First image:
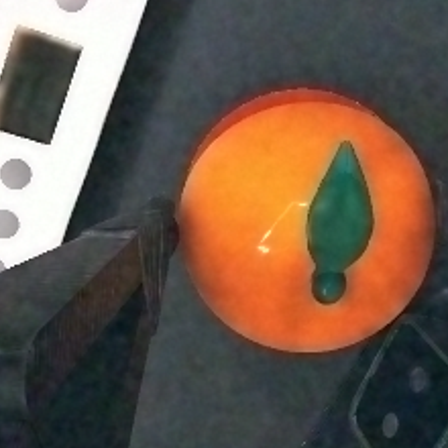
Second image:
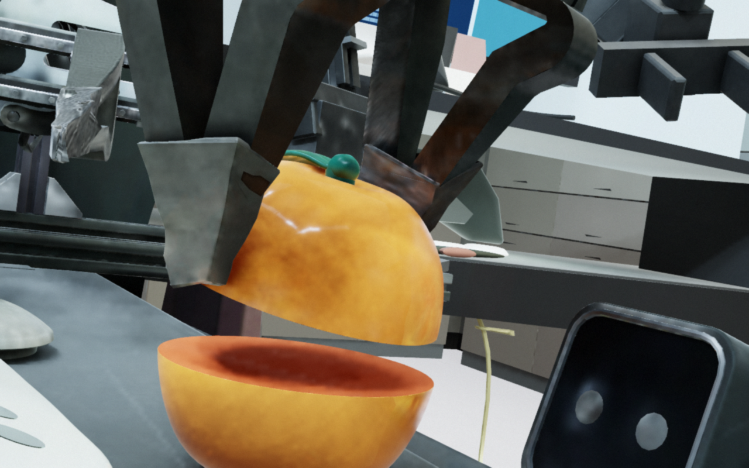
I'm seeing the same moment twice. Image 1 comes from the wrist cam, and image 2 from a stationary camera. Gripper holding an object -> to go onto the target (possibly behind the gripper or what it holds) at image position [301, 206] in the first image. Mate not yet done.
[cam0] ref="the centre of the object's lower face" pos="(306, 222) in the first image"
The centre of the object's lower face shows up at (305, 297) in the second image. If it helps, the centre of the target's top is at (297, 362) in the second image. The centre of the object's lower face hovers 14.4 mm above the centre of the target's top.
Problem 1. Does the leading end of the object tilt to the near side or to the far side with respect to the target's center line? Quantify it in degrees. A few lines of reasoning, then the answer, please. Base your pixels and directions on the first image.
Leading end at (306, 222)
30 mm back along its center line: (324, 294)
If it were straight, that would be at (321, 269)
The difference has a component of 25.9 px to the far side
At about 4.68 px/mm, that's 25.9 / 4.68 = 5.5 mm
Its rear end leans asin(5.5 / 30) = 11° that way, so its leading end points to the near side
Final answer: 11° to the near side
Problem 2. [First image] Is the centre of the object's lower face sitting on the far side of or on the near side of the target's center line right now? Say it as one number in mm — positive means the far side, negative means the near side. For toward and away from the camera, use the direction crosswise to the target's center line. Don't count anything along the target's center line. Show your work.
The first image: leading end at (306, 222), target at (301, 206)
The second image: leading end at (305, 297), target at (297, 362)
Let g be the gap along the axis, d the offset away from the first image's camera, and s the offset to the right in the first image
s ≈ 0.1 mm
In the first image it looks 3.9 mm out along the axis: 0.3 g + 0.95 d = 3.9
In the second image it looks 14.2 mm out along the axis: 0.98 g - 0.06 d + 0.17 s = 14.2
Solving: g = 14.4 mm, d = -0.5 mm
Final answer: -0.5
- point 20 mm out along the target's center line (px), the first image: (308, 231)
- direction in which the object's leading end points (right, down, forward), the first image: [-0.11, -0.43, 0.90]
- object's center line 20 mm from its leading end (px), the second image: (332, 210)
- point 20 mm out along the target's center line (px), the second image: (310, 272)
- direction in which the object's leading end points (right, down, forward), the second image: [-0.31, 0.94, 0.12]
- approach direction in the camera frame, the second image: [-0.14, 0.99, 0.04]
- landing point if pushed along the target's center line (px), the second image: (296, 362)
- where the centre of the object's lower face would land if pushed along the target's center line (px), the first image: (301, 204)
